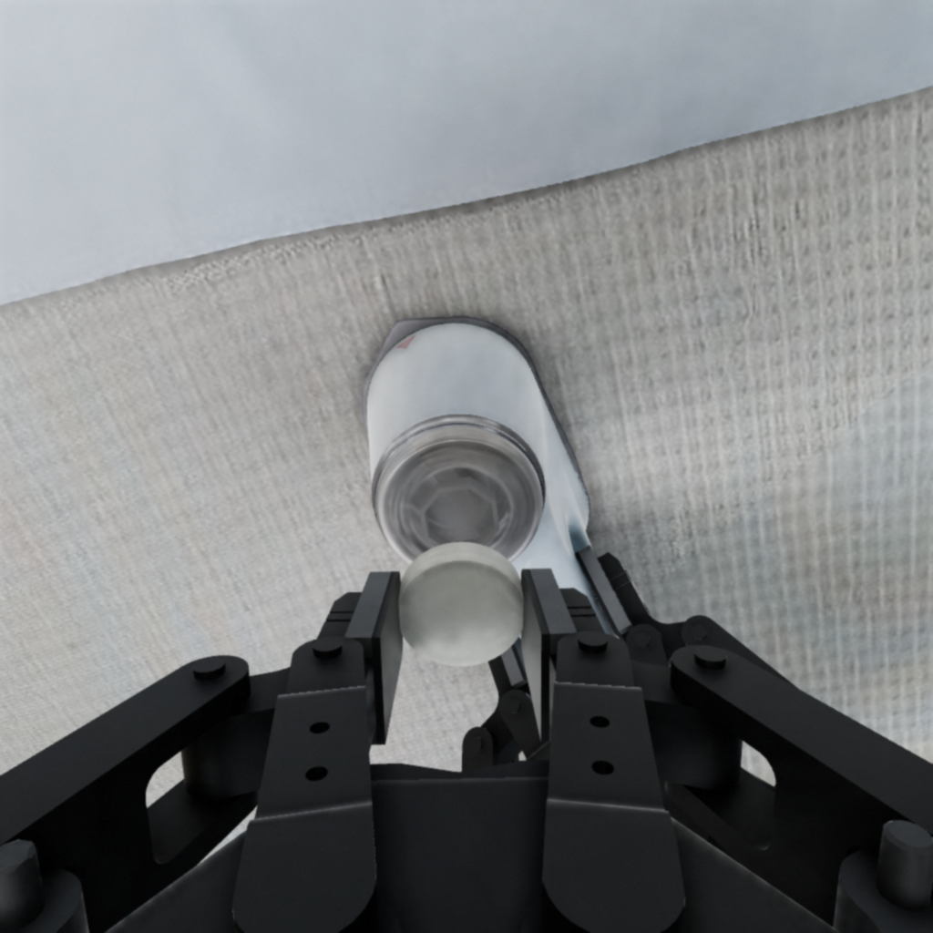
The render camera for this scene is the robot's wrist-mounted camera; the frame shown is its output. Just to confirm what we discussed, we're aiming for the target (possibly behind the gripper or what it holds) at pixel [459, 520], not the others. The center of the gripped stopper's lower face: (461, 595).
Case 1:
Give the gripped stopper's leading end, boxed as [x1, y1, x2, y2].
[399, 542, 522, 645]
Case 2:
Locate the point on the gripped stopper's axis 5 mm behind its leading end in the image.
(461, 607)
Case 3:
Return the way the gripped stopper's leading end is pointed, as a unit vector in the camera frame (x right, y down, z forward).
[-0.02, -0.40, 0.92]
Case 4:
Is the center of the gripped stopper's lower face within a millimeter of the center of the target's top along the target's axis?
no
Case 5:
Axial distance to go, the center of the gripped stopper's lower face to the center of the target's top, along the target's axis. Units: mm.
41.1 mm
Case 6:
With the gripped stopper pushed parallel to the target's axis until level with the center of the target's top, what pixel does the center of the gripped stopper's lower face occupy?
(458, 515)
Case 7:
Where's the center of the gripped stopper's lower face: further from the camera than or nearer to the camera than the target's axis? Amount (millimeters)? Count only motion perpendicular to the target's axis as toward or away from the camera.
nearer, 1.7 mm
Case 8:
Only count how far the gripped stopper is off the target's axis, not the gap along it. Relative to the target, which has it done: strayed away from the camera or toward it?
toward
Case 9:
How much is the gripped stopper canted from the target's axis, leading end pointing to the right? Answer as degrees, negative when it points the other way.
0.4
